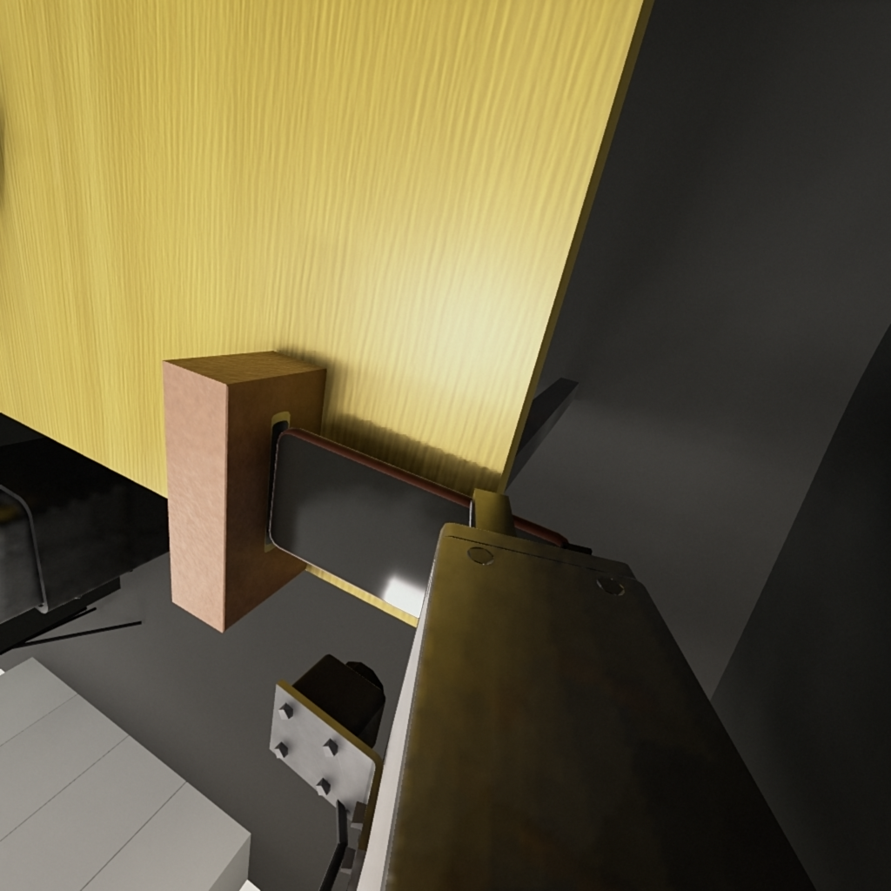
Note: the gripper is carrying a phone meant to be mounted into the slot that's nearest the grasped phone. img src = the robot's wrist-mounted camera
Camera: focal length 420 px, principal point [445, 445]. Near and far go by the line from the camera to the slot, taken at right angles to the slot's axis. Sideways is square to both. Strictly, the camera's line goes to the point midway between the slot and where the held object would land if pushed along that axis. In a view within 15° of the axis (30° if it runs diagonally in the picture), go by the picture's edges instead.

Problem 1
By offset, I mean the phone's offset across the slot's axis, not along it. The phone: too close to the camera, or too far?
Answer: Too close

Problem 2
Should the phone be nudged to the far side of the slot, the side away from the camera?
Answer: Yes

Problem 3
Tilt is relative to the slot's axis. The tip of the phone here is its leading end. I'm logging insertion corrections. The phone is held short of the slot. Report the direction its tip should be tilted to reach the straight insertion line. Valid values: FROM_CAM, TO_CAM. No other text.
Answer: FROM_CAM

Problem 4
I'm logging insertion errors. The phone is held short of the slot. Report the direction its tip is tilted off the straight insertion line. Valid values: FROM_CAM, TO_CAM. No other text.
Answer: TO_CAM
